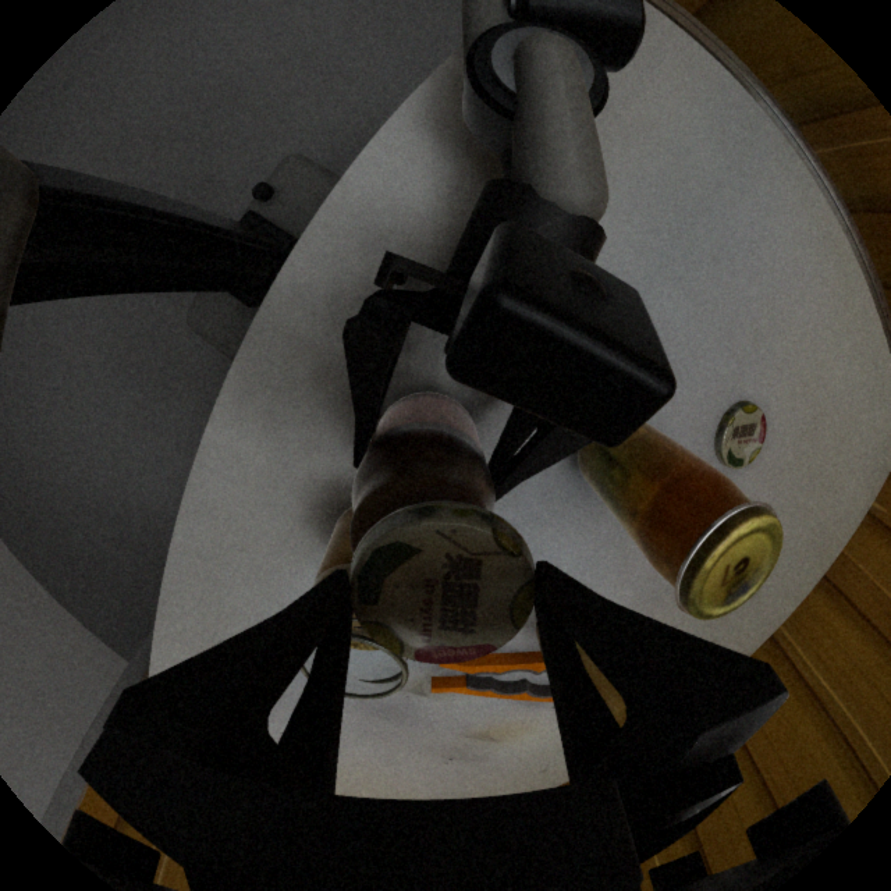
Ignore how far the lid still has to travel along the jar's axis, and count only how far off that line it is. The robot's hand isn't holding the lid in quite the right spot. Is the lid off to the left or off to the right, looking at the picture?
It's off to the right.

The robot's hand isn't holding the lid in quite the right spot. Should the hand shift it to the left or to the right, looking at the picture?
It should shift it to the left.

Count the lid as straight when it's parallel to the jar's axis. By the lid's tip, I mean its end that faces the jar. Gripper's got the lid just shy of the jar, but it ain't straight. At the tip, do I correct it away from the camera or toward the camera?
Toward

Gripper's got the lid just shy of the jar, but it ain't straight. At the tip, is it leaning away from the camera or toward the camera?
Away
